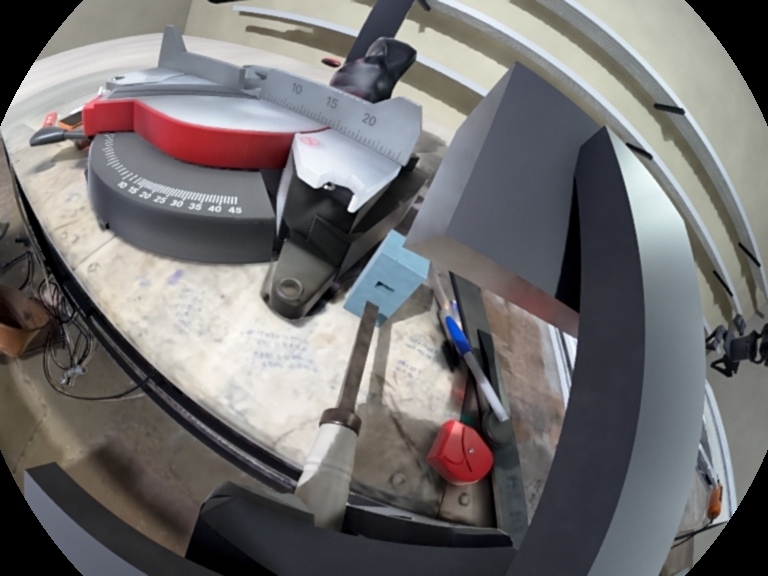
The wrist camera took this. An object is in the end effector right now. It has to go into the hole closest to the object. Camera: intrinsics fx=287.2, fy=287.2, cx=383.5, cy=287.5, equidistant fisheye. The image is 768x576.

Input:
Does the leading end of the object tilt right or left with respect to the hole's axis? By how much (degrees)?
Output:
left, 4 degrees

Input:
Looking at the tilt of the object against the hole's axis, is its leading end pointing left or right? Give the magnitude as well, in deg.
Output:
left, 4 degrees

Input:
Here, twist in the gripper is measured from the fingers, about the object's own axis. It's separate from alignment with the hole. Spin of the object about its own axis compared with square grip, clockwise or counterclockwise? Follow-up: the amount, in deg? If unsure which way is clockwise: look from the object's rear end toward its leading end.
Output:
clockwise, 5 degrees

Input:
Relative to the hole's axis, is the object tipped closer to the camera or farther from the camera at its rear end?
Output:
closer

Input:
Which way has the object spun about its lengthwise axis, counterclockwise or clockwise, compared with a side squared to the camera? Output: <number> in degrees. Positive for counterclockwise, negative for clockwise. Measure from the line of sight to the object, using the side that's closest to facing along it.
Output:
-16

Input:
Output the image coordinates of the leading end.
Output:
(373, 303)

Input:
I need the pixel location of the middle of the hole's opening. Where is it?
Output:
(384, 288)

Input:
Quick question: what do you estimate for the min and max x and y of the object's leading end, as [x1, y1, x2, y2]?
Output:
[366, 300, 379, 307]

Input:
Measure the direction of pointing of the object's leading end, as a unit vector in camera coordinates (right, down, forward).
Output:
[0.15, -0.60, 0.79]

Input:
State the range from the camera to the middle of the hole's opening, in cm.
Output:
21.5 cm

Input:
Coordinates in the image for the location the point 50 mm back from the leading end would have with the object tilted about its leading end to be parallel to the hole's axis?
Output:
(351, 361)

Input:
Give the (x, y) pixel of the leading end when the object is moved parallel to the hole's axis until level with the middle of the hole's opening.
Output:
(379, 287)

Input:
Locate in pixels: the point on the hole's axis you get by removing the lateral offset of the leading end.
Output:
(378, 305)
